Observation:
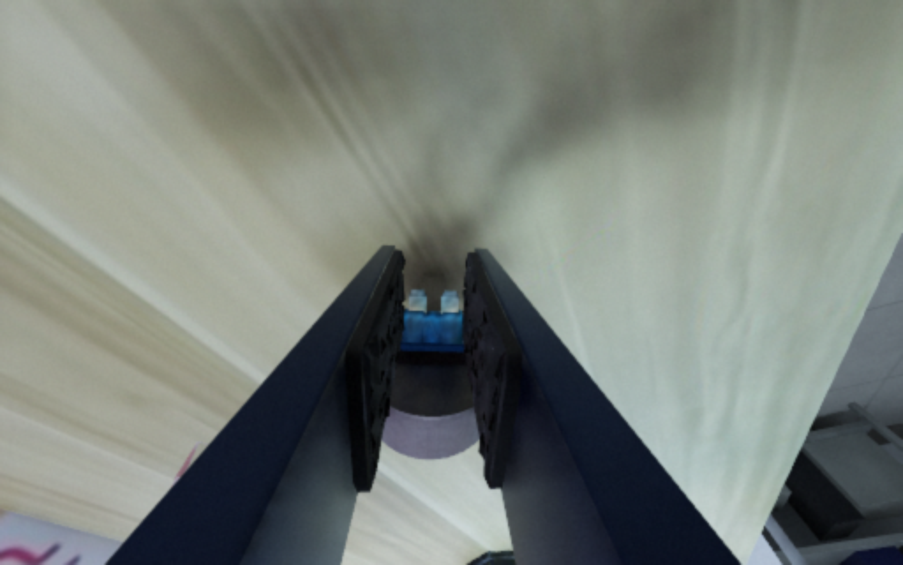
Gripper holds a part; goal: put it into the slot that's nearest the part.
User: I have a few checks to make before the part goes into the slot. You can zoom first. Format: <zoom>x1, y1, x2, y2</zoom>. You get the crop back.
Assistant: <zoom>330, 210, 510, 390</zoom>
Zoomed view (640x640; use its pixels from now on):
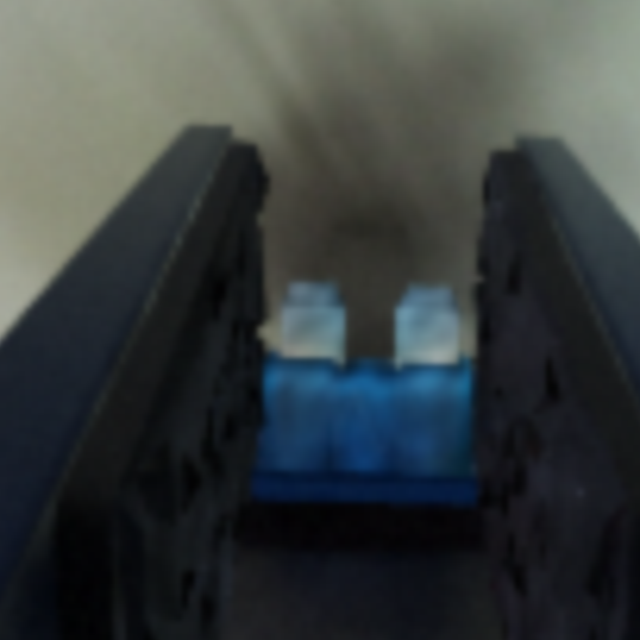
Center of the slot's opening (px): [367, 498]
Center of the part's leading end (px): [365, 485]
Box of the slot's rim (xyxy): [217, 450, 515, 550]
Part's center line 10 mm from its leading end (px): [368, 382]
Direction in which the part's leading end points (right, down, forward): [-0.05, 0.93, 0.36]
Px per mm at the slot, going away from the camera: 8.7
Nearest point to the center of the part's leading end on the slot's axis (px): [368, 485]
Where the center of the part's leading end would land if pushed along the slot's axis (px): [365, 499]

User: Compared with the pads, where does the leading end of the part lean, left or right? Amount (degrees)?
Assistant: 0°

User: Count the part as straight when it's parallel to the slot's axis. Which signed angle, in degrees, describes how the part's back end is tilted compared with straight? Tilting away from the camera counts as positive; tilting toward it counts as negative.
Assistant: +14°

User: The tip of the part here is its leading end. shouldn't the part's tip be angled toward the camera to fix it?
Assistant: no
